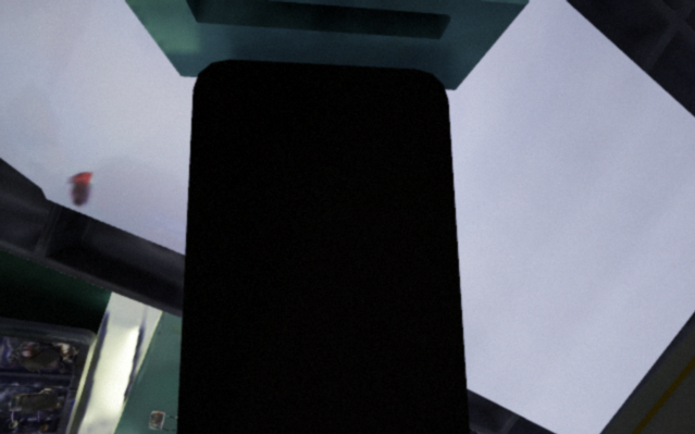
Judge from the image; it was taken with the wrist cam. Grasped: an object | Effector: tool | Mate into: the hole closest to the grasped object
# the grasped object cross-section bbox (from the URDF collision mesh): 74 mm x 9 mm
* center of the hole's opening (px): (324, 18)
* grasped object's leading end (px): (326, 70)
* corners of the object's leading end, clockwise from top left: (210, 55), (433, 67), (423, 83), (220, 74)
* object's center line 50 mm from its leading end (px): (327, 235)
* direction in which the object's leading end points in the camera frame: [-0.02, -0.99, 0.12]
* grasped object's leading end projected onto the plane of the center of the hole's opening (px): (325, 31)
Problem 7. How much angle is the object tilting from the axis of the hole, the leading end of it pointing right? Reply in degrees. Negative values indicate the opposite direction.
0
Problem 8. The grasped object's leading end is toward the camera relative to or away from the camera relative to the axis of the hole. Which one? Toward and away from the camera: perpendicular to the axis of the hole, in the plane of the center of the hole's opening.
away
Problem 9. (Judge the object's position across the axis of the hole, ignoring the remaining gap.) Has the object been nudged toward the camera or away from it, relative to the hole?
Away from it
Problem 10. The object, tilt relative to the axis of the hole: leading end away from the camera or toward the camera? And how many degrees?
toward, 1 degree
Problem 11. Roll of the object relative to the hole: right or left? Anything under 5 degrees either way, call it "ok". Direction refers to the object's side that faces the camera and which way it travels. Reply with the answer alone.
ok
